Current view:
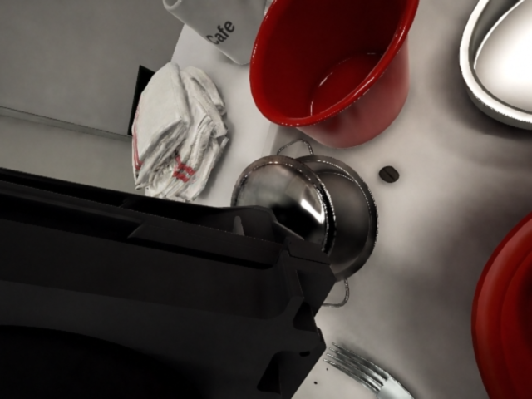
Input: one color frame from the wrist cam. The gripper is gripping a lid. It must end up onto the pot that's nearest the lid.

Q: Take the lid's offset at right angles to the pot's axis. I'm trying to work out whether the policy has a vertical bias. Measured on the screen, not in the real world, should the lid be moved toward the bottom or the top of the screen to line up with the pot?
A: Bottom

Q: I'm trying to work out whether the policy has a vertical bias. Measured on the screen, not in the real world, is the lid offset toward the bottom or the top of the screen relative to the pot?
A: Top

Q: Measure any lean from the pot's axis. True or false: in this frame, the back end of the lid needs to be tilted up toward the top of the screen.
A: True

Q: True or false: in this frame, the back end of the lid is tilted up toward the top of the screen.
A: False

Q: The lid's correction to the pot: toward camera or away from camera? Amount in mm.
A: Toward camera, 19 mm.
